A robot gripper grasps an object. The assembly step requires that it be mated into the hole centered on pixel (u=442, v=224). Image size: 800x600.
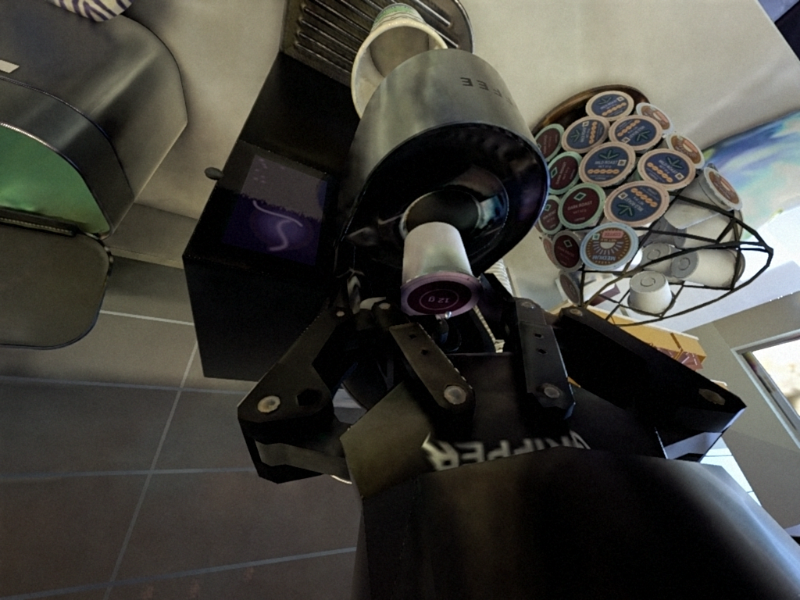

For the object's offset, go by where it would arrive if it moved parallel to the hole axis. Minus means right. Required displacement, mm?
-8.3 mm
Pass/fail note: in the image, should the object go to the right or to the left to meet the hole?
To the right
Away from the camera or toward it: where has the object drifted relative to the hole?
Away from it
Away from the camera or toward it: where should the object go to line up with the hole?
Toward it
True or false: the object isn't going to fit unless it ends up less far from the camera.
True
